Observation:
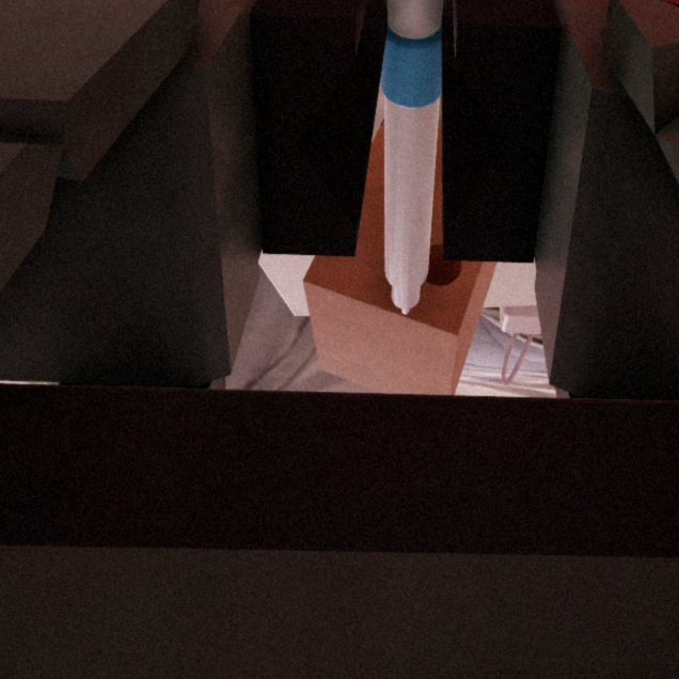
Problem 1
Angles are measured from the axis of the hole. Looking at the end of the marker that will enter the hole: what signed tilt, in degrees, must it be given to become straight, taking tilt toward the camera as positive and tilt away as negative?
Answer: -4.5°
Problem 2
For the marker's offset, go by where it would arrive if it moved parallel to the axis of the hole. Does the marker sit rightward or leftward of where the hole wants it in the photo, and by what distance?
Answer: Leftward, 6.8 mm
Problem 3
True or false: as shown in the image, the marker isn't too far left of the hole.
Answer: False
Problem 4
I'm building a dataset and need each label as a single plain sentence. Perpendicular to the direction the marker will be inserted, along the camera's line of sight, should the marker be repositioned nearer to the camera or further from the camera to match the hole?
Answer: It should be repositioned further from the camera.
